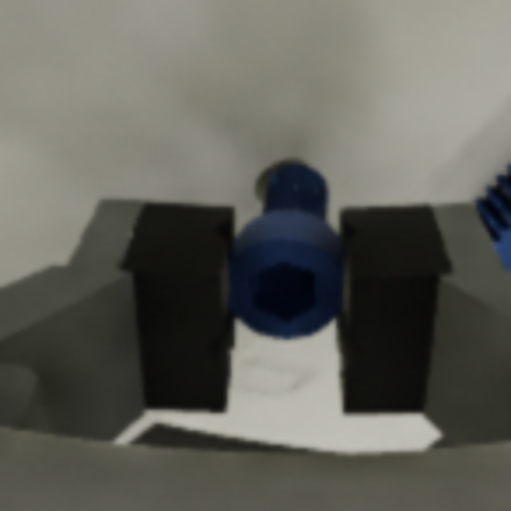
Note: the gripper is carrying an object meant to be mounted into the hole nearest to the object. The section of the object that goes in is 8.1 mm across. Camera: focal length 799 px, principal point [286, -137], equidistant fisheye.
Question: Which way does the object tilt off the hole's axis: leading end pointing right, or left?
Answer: Right

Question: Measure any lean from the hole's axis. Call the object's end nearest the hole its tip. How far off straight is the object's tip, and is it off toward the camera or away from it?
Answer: 29°, away from the camera

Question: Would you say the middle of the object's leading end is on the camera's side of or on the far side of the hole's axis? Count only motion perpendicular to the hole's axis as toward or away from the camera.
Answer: Camera's side

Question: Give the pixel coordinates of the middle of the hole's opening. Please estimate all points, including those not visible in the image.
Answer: [285, 183]

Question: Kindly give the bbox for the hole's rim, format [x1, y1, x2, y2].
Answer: [255, 159, 315, 205]

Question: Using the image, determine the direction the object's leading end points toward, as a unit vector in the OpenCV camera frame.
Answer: [0.06, 0.01, 1.00]

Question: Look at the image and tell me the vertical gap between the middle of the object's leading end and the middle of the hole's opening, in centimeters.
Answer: 0.54

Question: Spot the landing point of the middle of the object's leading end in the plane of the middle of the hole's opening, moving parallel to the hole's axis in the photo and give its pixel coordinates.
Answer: [285, 164]

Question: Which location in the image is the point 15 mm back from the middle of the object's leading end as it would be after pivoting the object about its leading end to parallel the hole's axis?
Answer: [338, 268]

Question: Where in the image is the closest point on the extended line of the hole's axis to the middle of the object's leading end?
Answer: [298, 208]
